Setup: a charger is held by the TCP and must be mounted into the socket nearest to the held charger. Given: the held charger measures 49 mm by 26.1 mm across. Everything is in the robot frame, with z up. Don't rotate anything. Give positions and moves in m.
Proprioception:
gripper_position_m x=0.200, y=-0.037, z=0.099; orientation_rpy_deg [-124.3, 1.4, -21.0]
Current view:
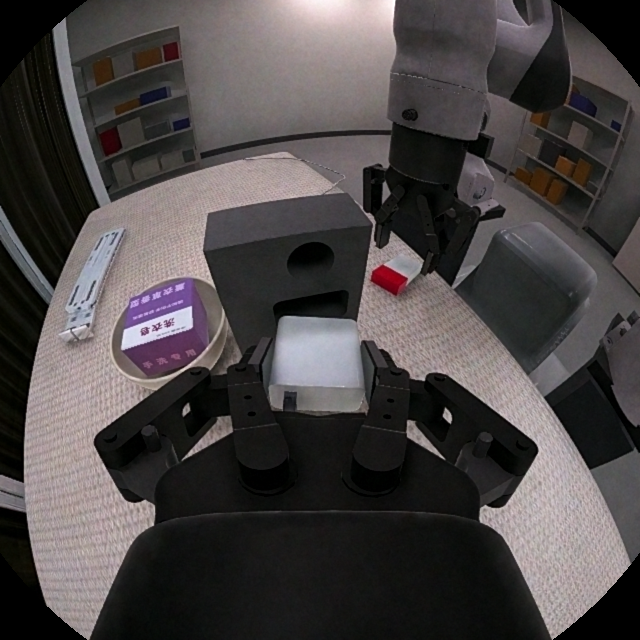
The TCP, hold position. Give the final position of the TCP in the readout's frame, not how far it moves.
x=0.200, y=-0.037, z=0.099
